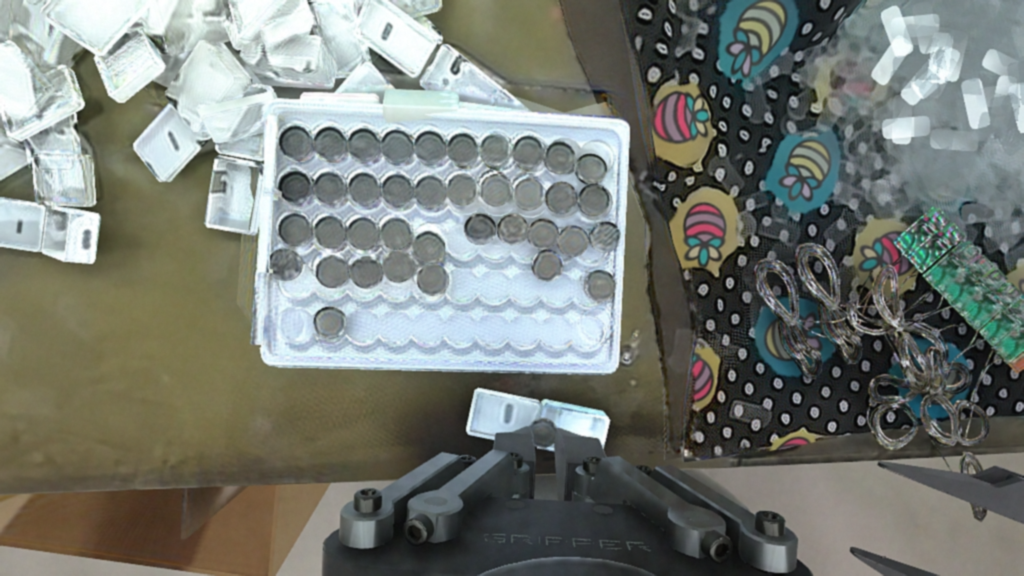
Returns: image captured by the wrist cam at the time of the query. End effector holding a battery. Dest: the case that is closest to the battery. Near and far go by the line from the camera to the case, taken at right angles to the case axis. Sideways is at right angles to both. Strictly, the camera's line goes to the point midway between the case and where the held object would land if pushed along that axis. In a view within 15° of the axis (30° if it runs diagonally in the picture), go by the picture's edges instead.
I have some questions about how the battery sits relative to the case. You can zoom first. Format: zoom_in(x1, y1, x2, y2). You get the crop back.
zoom_in(420, 320, 650, 550)
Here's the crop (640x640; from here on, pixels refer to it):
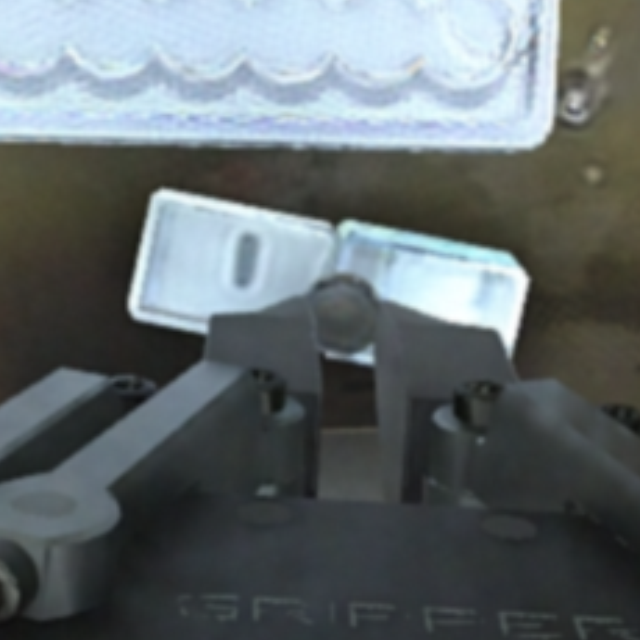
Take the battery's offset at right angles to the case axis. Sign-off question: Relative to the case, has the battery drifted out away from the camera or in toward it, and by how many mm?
In toward the camera, 6.9 mm
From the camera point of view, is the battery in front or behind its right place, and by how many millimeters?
In front, 6.9 mm
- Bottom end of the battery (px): [340, 309]
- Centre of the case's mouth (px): [424, 312]
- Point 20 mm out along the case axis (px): [450, 358]
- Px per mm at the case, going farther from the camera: 6.9
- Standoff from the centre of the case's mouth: 3.5 mm
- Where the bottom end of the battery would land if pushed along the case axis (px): [337, 302]
